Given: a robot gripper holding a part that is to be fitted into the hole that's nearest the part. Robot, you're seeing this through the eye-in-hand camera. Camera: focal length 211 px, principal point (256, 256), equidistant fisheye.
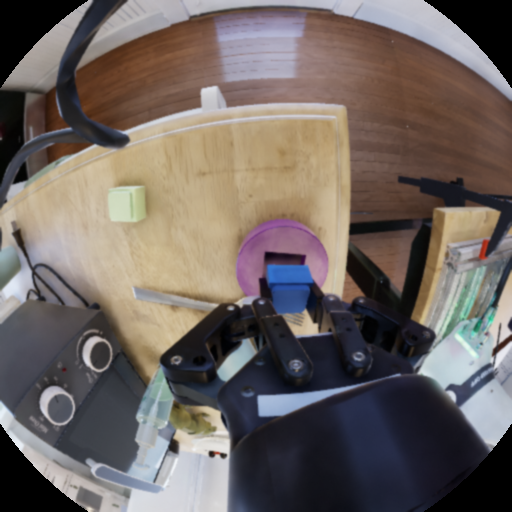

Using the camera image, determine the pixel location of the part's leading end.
(285, 280)

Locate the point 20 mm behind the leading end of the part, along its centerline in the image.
(288, 298)

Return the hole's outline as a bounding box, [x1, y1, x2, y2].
[261, 251, 306, 289]

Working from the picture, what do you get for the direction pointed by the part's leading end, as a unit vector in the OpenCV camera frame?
[-0.04, -0.61, 0.79]

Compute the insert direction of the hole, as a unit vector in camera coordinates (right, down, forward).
[0.01, -0.41, 0.91]

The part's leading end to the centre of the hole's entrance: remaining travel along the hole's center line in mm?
18.1 mm

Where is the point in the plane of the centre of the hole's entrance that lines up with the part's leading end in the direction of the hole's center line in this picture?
(282, 269)

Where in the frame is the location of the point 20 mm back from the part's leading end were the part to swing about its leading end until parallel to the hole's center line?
(288, 294)

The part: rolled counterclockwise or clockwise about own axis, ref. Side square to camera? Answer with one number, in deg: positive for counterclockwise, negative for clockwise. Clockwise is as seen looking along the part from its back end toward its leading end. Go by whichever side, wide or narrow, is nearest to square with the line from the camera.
-16

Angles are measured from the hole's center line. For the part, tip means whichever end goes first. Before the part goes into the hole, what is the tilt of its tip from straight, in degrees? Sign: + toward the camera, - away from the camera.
+14°

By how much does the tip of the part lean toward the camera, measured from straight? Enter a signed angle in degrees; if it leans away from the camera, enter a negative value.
14°

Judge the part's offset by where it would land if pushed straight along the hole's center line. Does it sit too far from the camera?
No.

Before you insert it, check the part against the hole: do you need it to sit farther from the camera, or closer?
Farther
